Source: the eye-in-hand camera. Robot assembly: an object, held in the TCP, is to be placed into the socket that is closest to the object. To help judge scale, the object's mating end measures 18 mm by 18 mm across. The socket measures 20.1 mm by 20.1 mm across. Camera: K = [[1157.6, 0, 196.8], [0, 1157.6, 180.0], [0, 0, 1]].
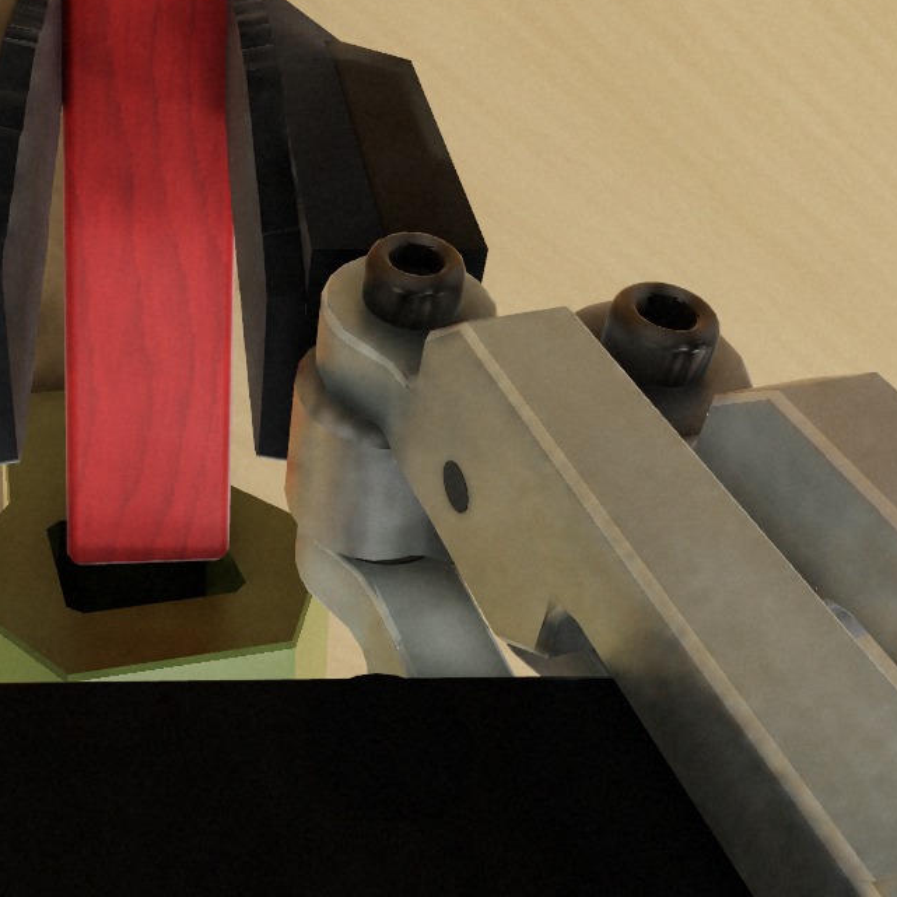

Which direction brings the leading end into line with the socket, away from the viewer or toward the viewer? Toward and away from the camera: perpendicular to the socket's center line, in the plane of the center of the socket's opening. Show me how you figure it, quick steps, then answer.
Leading end at x=145, y=528, socket at x=142, y=554
Gap along the axis ≈ 2.2 mm
Pushed straight in, it lands at x=145, y=545
Its miss has a component of 9.0 px away from the viewer
Scale that way ≈ 4.49 px/mm
Offset = 9.0 / 4.49 = 2.0 mm
Answer: Toward

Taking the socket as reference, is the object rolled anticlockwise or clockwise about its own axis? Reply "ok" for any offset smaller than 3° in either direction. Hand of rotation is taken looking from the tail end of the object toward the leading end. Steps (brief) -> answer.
Across its leading end, its midline runs from x=68, y=531 to x=221, y=526
Matched to the socket, that would run from x=69, y=537 to x=219, y=520
So it's rolled about 9° clockwise
Answer: Clockwise

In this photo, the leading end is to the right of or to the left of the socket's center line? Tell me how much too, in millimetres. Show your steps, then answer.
Leading end at x=145, y=528, socket at x=142, y=554
Gap along the axis ≈ 2.2 mm
Pushed straight in, it lands at x=145, y=545
Its miss has a component of 3.4 px to the right
Scale that way ≈ 8.55 px/mm
Offset = 3.4 / 8.55 = 0.4 mm
Answer: 0.4 mm right

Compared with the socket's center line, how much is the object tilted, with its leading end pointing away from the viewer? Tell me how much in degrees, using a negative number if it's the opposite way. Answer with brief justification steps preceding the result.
Leading end at x=145, y=528
50 mm back along its center line: x=147, y=107
If it were straight, that would be at x=145, y=107
The difference has a component of 0.5 px away from the viewer
At about 1.4 px/mm, that's 0.5 / 1.4 = 0.4 mm
Its tail end leans asin(0.4 / 50) = 0° that way
Answer: 0

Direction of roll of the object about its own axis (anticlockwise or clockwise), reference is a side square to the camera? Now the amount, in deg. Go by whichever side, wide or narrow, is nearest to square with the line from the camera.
3° anticlockwise

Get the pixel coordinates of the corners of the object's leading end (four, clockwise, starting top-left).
x=69, y=495, x=213, y=490, x=230, y=566, x=66, y=572

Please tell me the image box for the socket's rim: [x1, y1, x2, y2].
[44, 503, 250, 615]

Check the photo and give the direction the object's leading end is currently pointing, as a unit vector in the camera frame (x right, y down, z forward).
[-0.01, 0.98, 0.21]

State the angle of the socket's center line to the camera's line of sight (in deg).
60

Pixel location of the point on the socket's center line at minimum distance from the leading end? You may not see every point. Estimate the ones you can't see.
x=142, y=537
